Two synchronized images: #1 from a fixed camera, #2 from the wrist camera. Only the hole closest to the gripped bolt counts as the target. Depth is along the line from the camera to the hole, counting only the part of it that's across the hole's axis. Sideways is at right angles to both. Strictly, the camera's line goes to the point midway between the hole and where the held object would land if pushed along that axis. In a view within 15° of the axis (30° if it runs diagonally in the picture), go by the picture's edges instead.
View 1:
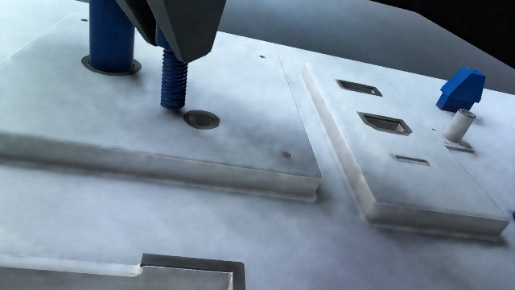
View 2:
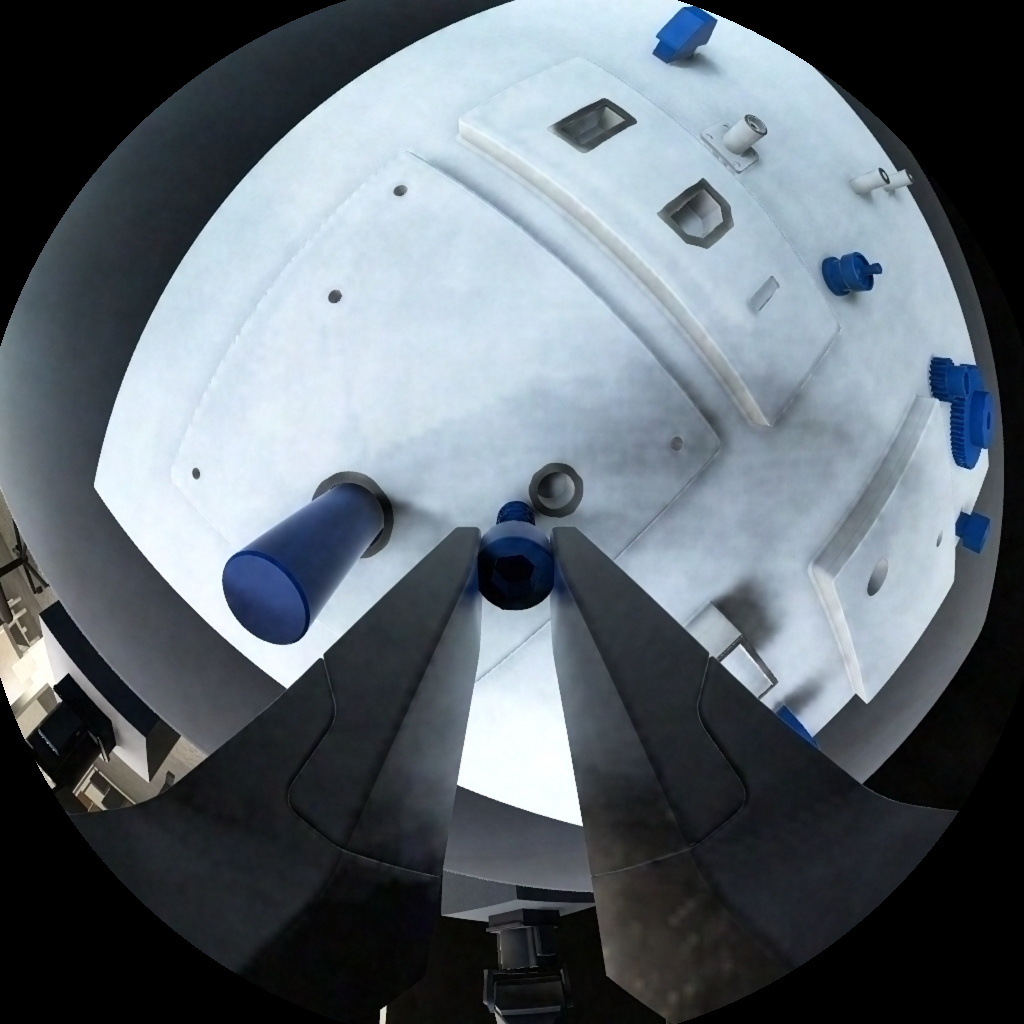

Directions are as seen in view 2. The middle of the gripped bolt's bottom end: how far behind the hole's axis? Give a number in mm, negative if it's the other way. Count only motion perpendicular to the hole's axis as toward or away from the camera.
1

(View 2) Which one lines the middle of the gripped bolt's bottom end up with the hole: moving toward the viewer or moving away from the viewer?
toward

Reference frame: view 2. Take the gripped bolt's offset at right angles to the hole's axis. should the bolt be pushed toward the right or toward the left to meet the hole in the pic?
toward the right

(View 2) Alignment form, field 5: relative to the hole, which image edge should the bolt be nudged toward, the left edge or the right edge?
Right edge
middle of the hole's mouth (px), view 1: (201, 119)
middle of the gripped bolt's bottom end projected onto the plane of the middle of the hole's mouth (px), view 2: (515, 514)

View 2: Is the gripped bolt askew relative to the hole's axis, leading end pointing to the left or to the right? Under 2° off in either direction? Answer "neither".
right

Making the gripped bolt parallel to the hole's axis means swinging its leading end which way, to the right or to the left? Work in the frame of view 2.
left
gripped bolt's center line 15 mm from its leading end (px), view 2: (515, 543)
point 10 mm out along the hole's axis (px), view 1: (206, 93)
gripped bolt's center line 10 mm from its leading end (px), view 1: (174, 76)
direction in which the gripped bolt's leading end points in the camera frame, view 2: [0.01, -0.30, 0.95]
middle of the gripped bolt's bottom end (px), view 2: (516, 517)
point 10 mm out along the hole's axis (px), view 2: (565, 502)
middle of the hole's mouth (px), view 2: (556, 490)
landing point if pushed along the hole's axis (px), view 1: (172, 109)
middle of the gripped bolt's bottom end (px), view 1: (172, 104)
